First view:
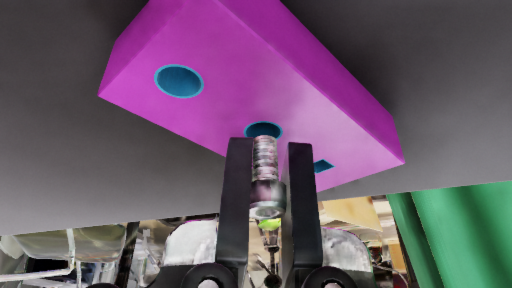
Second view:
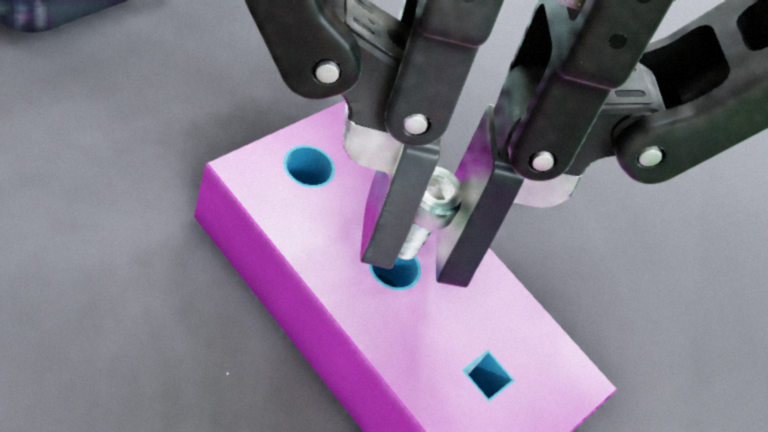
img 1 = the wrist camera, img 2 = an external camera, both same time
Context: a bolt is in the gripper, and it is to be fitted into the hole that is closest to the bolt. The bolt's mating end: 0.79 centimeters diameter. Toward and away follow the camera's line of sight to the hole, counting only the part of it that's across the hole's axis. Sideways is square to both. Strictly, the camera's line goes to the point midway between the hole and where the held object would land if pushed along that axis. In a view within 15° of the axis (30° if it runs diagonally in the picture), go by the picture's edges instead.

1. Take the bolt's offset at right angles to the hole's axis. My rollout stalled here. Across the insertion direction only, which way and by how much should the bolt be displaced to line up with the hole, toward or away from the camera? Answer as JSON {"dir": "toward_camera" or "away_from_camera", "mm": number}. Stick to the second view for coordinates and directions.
{"dir": "toward_camera", "mm": 2.6}

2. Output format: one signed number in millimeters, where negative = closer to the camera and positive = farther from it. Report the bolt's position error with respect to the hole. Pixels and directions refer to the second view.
2.6

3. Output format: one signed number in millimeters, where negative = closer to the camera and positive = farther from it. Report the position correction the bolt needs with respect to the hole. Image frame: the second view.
-2.6
